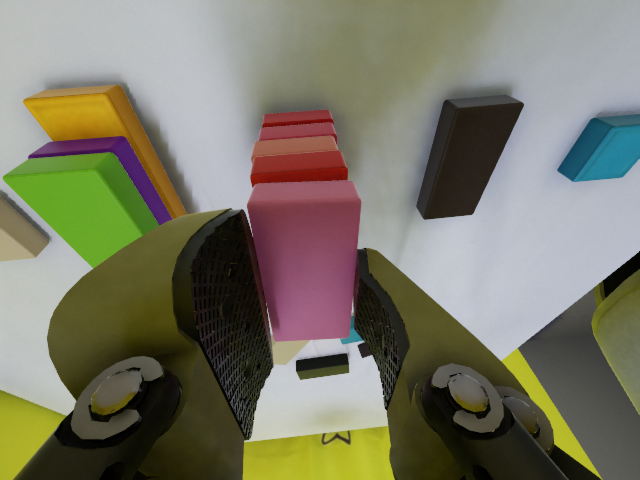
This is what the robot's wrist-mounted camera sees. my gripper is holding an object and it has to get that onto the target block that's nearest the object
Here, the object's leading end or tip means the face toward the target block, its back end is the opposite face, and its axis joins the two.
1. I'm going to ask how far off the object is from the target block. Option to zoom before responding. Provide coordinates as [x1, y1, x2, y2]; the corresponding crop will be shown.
[180, 120, 420, 360]
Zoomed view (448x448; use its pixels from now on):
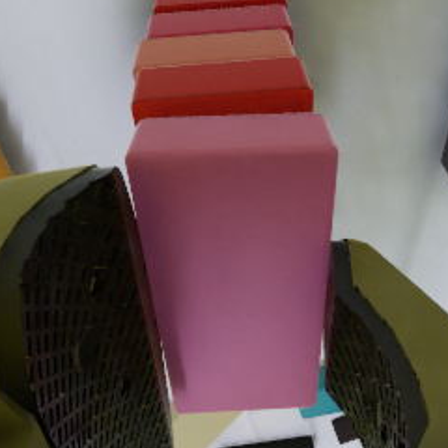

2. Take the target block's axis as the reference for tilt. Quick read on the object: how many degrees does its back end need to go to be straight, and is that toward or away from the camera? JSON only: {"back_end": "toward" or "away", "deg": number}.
{"back_end": "away", "deg": 8}

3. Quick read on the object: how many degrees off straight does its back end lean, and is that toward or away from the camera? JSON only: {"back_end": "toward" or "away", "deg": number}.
{"back_end": "toward", "deg": 8}

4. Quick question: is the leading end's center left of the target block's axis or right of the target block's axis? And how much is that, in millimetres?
0 mm

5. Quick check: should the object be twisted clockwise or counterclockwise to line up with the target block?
counterclockwise

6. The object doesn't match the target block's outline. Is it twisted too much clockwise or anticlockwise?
clockwise

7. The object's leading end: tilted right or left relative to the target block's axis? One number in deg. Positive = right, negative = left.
+3

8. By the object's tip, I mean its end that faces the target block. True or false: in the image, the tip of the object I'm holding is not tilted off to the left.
True
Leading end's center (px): (239, 261)
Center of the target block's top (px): (235, 230)
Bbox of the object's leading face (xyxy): [136, 109, 326, 365]
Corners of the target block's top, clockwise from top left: (125, 103), (317, 87), (305, 311), (182, 323)
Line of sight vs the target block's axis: 45°
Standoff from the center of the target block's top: 8 mm
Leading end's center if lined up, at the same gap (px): (238, 259)
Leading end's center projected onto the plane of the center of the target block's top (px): (237, 232)
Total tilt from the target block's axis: 9°
